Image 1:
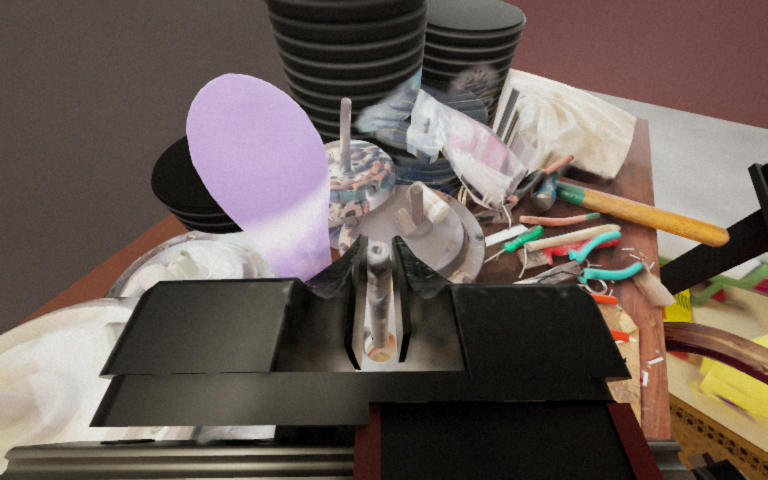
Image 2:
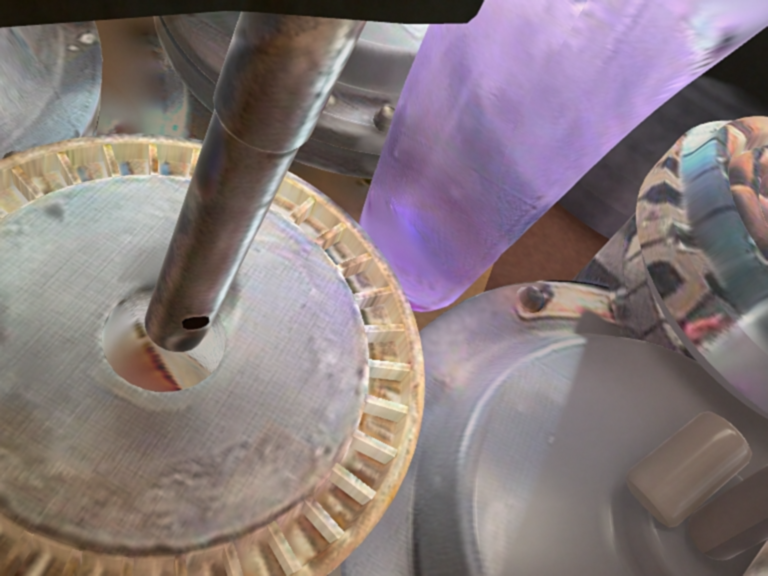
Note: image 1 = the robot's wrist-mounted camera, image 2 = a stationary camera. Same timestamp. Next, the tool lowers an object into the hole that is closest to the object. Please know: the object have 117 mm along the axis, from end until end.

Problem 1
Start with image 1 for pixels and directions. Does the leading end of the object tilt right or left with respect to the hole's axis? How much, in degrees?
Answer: 0 deg
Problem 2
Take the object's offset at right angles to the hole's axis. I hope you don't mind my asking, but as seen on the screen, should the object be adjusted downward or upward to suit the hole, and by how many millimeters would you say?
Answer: Downward, 2 mm
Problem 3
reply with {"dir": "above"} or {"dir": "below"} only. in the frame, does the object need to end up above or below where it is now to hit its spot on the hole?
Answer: {"dir": "below"}
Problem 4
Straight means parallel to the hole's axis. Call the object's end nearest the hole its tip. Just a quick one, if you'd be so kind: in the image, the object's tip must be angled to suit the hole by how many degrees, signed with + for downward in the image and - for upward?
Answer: -7°
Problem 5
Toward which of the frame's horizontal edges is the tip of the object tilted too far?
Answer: Toward the bottom edge
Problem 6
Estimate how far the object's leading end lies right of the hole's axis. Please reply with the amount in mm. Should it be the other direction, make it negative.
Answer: 0
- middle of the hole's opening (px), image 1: [380, 344]
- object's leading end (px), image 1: [380, 340]
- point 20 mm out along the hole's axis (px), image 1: [380, 338]
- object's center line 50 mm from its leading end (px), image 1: [379, 312]
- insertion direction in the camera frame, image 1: [0.00, 0.58, 0.81]
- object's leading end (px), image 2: [176, 324]
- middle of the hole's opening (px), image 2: [165, 337]
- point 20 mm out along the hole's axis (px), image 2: [170, 291]
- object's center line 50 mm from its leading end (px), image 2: [232, 188]
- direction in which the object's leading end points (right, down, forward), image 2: [-0.41, 0.51, 0.76]
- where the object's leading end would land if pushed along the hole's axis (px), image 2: [174, 336]
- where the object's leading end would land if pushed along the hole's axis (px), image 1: [380, 342]
